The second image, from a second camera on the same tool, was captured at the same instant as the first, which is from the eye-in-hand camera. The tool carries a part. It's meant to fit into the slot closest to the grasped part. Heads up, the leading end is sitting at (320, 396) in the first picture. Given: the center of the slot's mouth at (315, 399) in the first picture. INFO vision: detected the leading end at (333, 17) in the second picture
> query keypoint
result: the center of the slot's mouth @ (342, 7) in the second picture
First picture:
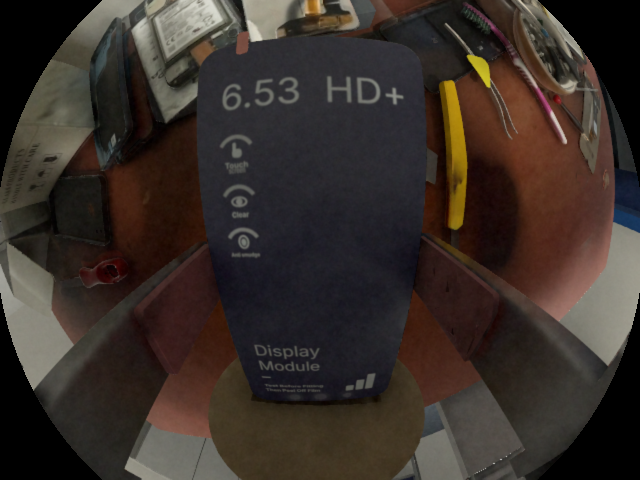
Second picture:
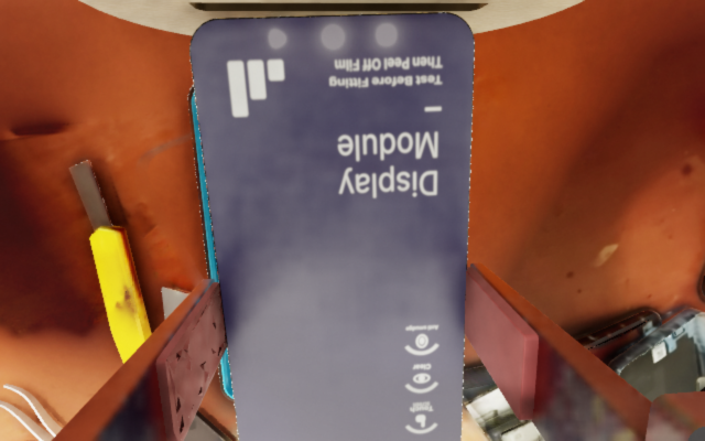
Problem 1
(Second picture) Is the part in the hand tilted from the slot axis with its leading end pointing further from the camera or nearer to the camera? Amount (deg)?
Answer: 0°
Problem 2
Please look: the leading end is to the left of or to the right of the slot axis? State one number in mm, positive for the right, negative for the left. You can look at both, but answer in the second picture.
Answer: -2.4
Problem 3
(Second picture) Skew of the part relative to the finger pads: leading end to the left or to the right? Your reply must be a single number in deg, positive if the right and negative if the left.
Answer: 0
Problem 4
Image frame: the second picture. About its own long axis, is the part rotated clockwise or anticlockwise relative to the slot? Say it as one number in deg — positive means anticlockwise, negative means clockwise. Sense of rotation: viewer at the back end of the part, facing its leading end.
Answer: 2
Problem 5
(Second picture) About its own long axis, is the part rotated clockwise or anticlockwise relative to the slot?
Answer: anticlockwise
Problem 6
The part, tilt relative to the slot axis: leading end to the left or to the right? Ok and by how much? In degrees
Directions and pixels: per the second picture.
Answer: 1° left
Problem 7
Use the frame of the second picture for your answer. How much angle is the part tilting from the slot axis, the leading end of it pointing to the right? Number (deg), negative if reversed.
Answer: -1
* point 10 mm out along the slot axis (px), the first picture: (315, 390)
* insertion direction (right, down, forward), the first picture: [0.00, 0.95, 0.31]
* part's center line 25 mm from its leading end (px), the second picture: (337, 115)
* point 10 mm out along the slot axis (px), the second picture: (343, 48)
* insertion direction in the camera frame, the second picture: [-0.02, -0.97, -0.25]
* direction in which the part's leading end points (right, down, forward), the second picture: [-0.04, -0.97, -0.25]
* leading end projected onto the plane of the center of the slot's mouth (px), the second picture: (332, 8)
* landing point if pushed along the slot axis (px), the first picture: (320, 398)
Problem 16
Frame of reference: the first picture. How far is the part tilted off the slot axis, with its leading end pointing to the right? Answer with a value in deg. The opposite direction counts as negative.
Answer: 1
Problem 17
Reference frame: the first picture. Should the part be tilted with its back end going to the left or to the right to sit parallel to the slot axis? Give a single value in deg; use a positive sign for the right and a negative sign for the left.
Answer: 1
